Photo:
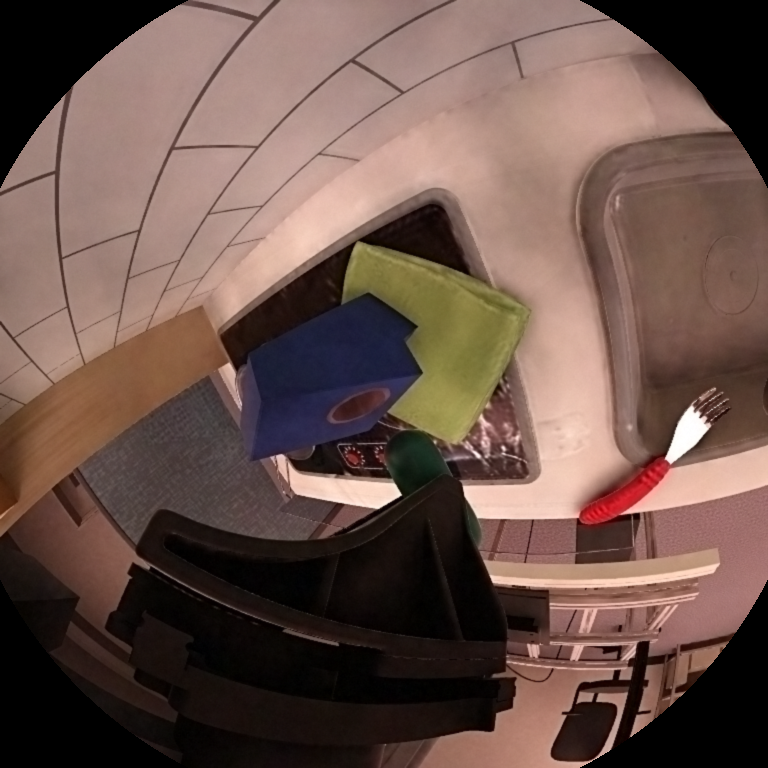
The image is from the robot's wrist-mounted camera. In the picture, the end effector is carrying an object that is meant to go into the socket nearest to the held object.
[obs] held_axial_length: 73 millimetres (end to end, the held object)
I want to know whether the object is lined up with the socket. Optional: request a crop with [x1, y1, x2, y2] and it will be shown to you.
[300, 340, 460, 500]
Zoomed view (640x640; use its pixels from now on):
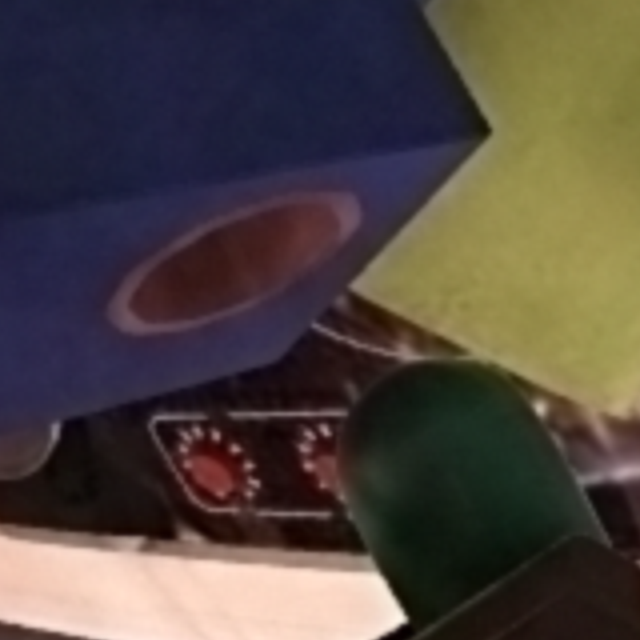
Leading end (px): [391, 371]
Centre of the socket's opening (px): [236, 266]
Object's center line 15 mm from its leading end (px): [449, 477]
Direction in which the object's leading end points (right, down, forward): [-0.46, -0.83, 0.32]
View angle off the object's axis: 81°
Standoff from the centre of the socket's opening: 16 mm
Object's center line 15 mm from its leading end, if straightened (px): [445, 478]
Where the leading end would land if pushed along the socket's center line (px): [334, 258]
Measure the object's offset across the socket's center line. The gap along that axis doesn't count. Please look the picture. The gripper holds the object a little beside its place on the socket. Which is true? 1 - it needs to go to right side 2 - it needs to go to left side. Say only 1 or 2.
2
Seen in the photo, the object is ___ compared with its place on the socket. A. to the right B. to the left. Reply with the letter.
A
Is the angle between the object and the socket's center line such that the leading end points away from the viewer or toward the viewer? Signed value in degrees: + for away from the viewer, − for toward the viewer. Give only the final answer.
-3
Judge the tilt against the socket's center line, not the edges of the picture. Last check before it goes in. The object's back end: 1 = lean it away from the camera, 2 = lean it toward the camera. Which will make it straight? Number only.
2
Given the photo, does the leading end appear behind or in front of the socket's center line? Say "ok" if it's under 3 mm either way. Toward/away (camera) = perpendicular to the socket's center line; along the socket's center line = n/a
Behind
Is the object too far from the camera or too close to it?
Too far from the camera, by 13 mm.
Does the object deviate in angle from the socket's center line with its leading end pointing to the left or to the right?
Left
